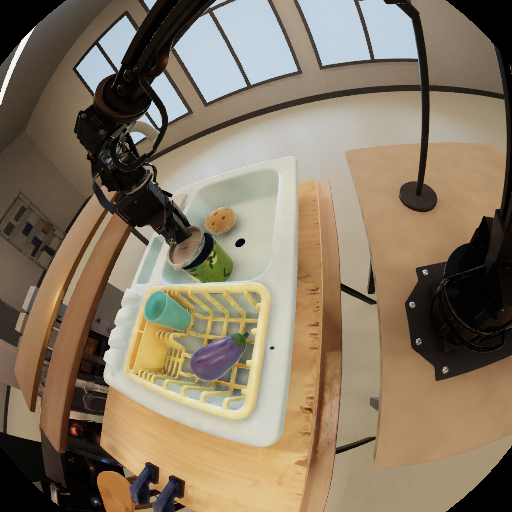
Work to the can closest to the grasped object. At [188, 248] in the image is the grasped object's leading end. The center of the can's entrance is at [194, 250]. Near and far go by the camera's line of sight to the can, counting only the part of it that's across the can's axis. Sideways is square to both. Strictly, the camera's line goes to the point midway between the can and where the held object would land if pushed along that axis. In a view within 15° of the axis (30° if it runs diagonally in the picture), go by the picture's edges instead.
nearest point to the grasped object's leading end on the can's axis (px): [192, 247]
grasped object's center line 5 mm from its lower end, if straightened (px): [185, 246]
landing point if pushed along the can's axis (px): [190, 251]
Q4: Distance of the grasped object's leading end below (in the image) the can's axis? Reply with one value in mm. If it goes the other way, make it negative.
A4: +5.4
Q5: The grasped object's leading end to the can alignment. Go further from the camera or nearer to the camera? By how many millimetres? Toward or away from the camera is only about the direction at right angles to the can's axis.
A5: Can't tell exactly from this view: somewhere between 7.0 mm nearer and 3.0 mm further. A closer look or another angle would help.
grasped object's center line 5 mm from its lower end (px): [185, 246]
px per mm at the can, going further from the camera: 0.4
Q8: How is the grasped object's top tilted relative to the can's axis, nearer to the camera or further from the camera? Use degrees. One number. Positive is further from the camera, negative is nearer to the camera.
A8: +1
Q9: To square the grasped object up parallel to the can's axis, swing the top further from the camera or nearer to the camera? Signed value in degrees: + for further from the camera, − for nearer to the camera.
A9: -1
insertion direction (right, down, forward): [0.38, 0.54, 0.75]
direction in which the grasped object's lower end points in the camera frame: [0.43, 0.51, 0.74]
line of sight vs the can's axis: 53°
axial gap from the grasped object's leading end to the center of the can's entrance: 6.2 mm
